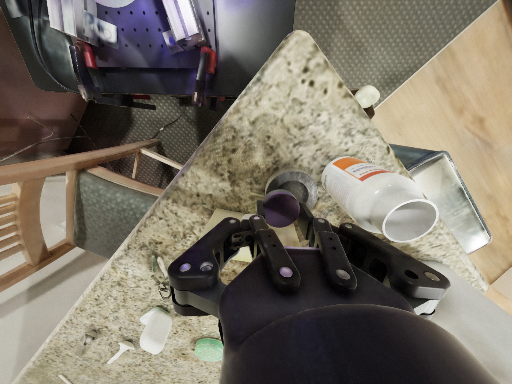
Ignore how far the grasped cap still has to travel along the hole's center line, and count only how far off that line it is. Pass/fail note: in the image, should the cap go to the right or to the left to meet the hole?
To the right
